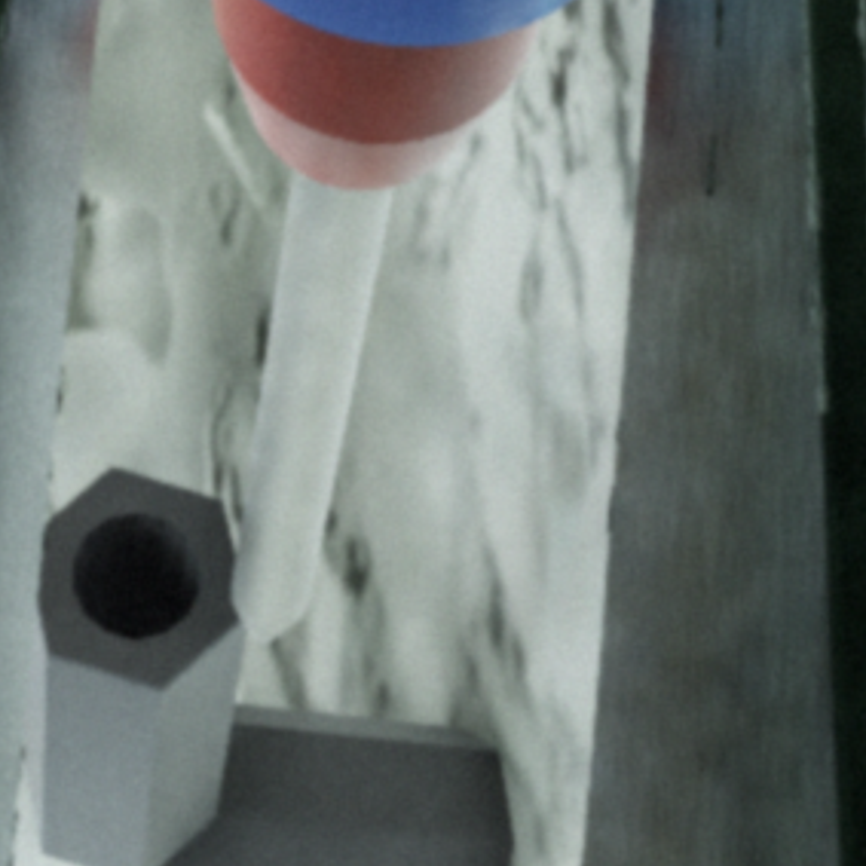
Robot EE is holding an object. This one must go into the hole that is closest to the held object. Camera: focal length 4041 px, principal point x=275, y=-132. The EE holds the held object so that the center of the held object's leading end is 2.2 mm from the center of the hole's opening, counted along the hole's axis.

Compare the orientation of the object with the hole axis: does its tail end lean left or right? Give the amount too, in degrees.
Left, 0.1 deg

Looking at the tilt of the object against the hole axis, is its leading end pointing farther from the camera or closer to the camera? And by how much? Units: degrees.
Farther, 0.2 deg

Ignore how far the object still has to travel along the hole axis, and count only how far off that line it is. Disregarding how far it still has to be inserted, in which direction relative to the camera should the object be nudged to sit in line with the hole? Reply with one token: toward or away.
away

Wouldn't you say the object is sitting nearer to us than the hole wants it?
Yes
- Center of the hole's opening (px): x=136, y=575
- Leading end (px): x=263, y=632
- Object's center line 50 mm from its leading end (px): x=314, y=346
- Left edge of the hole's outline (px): x=71, y=566
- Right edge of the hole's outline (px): x=200, y=584
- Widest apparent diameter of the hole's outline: 130 px
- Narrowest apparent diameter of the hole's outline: 124 px
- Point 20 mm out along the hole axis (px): x=145, y=470
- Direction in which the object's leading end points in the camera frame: [-0.05, 0.46, 0.89]
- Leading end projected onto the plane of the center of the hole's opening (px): x=261, y=643
